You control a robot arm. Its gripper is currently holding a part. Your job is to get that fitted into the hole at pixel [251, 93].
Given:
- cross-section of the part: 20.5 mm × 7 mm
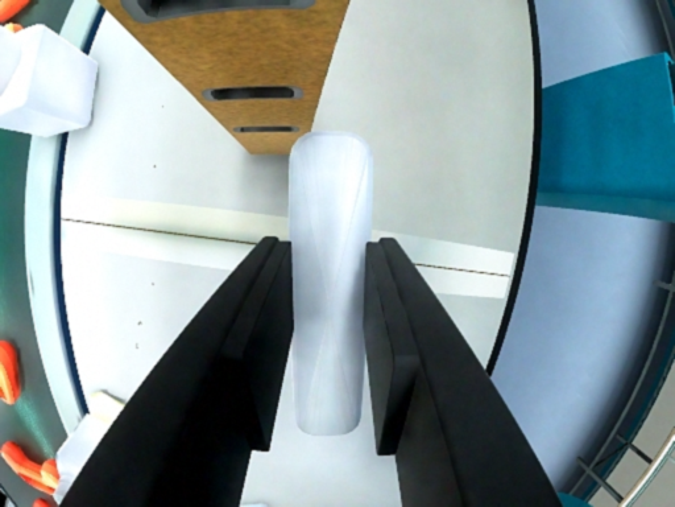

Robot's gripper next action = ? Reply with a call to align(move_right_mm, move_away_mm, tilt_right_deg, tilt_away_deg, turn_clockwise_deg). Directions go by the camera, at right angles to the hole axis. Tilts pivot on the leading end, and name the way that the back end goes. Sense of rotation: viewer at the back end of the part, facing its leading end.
align(-20.7, 3.9, 0, 1, 4)
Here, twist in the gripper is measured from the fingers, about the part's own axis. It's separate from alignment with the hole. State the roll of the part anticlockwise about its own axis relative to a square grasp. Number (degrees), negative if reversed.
-5
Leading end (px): (332, 131)
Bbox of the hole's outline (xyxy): [210, 86, 294, 99]
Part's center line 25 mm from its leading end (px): (330, 232)
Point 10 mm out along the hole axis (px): (249, 129)
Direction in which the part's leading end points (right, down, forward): [0.02, -0.99, -0.16]
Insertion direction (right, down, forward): [0.02, -0.98, -0.18]
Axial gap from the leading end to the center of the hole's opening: 11 mm
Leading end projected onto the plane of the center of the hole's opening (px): (333, 89)
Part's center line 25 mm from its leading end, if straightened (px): (330, 231)
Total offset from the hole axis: 21 mm
